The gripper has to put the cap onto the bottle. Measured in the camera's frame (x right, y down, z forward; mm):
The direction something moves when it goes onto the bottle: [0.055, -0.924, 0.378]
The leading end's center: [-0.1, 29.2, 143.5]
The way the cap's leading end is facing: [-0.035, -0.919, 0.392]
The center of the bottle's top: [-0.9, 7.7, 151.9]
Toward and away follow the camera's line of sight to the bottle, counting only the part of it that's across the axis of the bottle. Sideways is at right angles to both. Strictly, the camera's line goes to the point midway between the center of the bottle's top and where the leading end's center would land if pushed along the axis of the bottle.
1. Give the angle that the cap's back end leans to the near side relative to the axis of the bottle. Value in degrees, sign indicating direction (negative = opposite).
1

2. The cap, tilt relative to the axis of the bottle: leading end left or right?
left

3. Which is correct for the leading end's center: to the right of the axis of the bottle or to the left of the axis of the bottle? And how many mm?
2 mm right

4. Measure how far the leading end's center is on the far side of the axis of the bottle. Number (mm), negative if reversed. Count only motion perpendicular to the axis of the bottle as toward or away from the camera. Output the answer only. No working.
0
